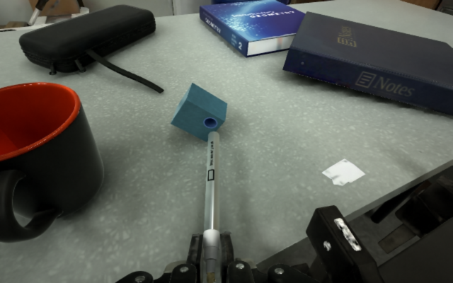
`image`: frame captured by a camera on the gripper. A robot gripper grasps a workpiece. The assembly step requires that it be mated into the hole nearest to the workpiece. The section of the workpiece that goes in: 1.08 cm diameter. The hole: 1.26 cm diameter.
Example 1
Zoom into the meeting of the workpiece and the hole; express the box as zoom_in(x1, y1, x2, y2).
zoom_in(180, 110, 280, 210)
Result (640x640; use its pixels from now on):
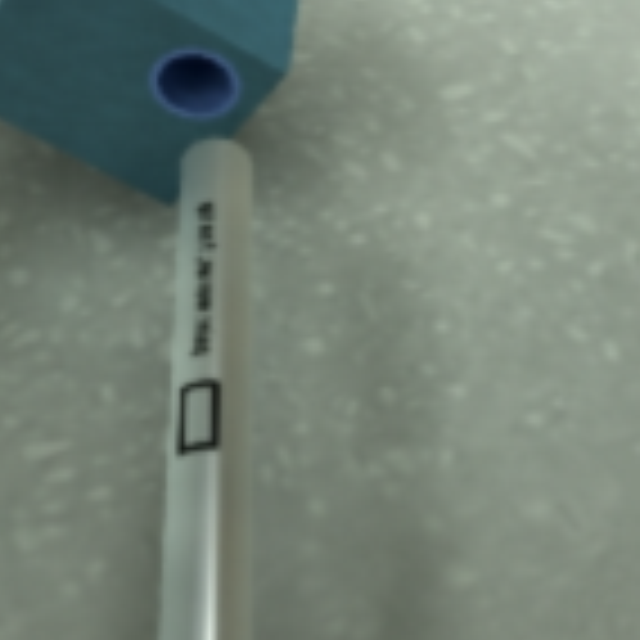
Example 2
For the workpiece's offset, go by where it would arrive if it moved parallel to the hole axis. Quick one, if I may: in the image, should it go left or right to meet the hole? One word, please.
left
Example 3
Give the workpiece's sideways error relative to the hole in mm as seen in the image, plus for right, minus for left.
+5.6 mm
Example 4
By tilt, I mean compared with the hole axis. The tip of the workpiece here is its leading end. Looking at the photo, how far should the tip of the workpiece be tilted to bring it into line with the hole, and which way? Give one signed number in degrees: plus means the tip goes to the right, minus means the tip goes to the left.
5.9°
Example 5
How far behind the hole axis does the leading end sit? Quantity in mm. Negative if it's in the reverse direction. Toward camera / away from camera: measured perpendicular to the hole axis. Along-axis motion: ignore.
-3.4
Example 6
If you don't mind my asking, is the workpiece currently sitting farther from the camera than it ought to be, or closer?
closer
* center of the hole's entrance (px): [195, 84]
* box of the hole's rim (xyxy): [157, 54, 232, 113]
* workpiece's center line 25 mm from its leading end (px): [214, 278]
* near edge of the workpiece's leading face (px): [221, 134]
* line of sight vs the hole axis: 40.6°
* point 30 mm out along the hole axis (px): [170, 210]
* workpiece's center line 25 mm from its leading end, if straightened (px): [196, 277]
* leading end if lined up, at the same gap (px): [178, 168]
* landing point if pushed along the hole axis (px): [231, 75]
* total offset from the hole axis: 6.5 mm
